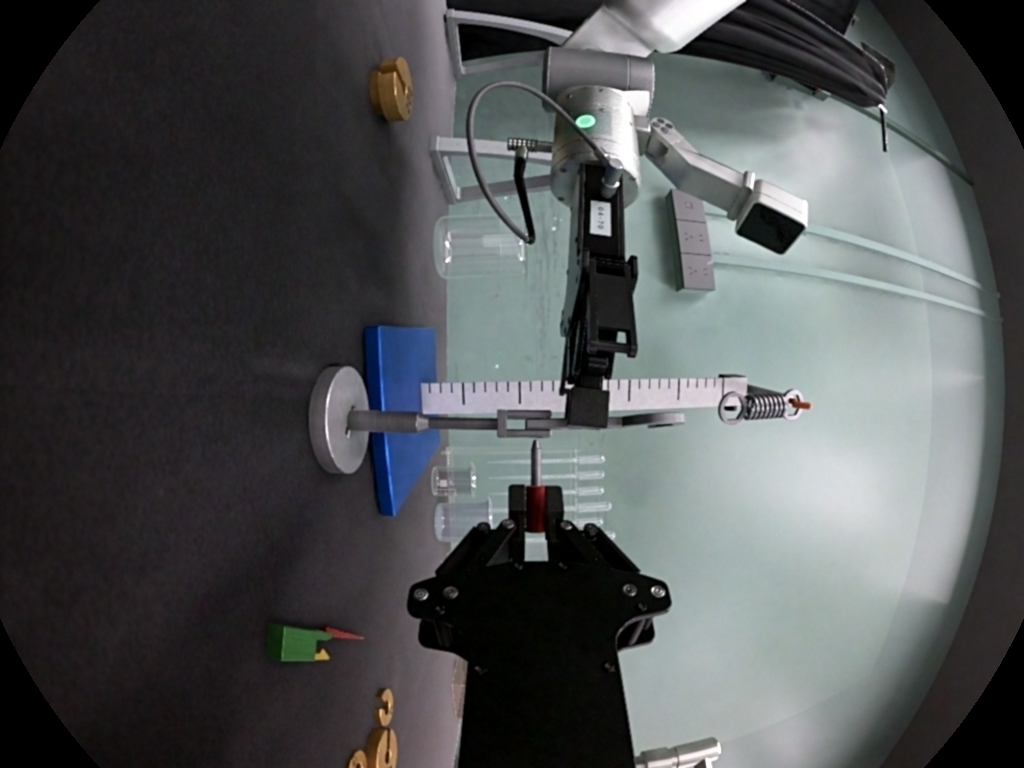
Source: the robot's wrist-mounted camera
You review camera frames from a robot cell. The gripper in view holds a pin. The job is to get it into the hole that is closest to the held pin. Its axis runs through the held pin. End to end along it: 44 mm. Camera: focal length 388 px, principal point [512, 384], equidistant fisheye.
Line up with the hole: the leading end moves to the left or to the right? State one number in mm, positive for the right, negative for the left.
+0.3

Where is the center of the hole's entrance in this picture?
[536, 437]

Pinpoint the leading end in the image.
[536, 439]

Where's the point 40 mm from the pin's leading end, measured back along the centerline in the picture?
[535, 524]

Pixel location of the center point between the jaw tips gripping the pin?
[534, 497]

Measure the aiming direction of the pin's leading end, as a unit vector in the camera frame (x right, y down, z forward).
[0.01, -0.98, 0.19]

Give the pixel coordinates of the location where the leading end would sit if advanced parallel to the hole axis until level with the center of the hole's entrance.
[536, 436]

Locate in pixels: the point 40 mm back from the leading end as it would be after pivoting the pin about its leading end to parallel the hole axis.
[535, 523]

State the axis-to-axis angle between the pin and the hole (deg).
0 degrees
